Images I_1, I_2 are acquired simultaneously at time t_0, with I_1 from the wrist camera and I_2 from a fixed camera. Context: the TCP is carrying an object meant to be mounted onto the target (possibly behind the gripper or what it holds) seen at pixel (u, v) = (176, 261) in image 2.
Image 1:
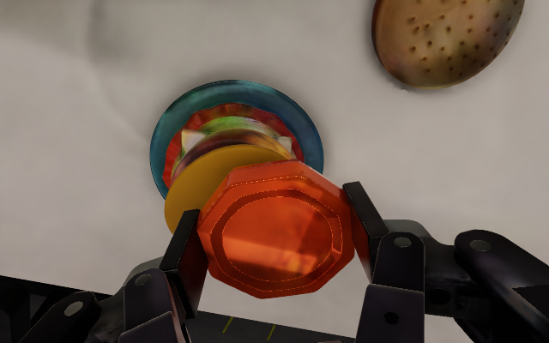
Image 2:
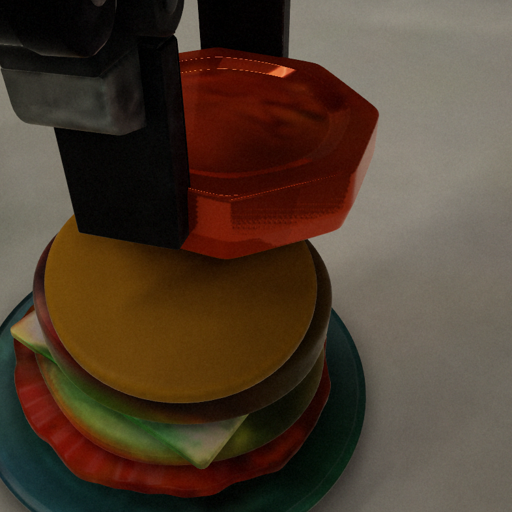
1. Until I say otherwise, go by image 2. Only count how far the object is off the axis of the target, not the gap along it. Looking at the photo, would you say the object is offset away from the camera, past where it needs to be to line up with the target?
Yes
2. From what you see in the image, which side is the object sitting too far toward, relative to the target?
The right
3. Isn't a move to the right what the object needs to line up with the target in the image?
No
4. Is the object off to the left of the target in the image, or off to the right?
It's off to the right.
